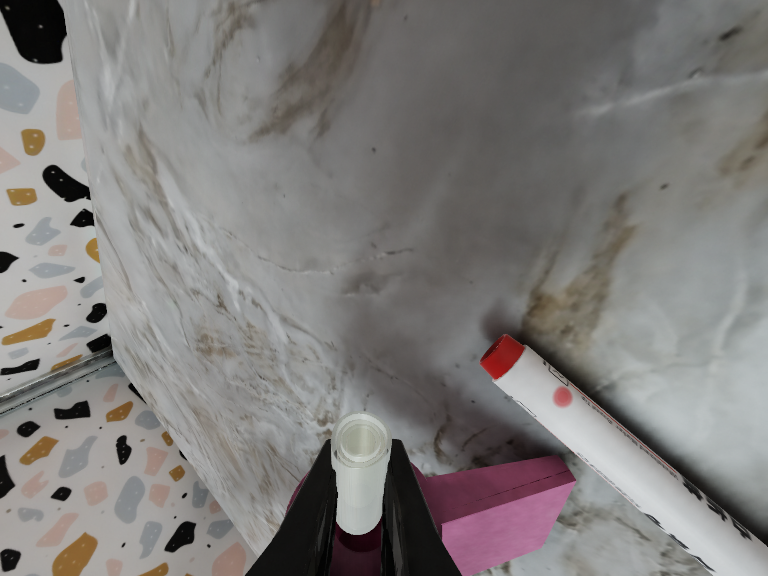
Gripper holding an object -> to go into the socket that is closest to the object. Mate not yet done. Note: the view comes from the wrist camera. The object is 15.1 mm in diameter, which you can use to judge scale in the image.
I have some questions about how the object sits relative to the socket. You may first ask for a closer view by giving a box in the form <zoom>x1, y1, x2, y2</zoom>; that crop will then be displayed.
<zoom>270, 350, 470, 550</zoom>
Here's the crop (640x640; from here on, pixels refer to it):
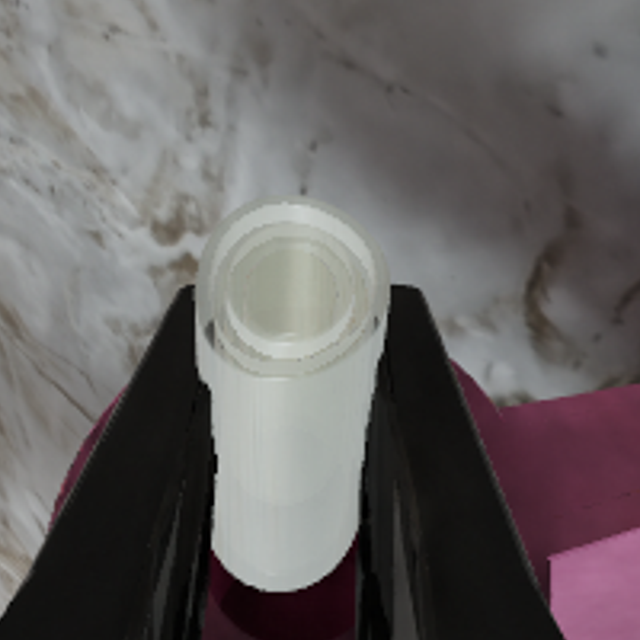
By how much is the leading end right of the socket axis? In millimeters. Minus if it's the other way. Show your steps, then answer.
Leading end at [282, 497], socket at [299, 528]
Gap along the axis ≈ 2.3 mm
Pushed straight in, it lands at [283, 511]
Its miss has a component of 16.0 px left
Scale that way ≈ 10.54 px/mm
Offset = 16.0 / 10.54 = 1.5 mm
Answer: -1.5
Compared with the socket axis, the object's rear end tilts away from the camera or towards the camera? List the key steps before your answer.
If it were straight, the object would be seen about 28° from end-on
It's seen about 22° from end-on
Its rear end leans 28 - 22 = 6° towards the camera, so its leading end points away from the camera
Answer: Towards
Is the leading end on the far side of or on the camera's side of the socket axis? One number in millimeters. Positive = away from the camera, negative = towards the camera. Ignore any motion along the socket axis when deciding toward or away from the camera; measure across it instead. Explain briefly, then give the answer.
Leading end at [282, 497], socket at [299, 528]
Gap along the axis ≈ 2.3 mm
Pushed straight in, it lands at [283, 511]
Its miss has a component of 18.8 px away from the camera
Scale that way ≈ 11.41 px/mm
Offset = 18.8 / 11.41 = 1.6 mm
Answer: +1.6
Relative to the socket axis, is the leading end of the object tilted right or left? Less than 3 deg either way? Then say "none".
none
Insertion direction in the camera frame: [-0.03, 0.88, 0.47]
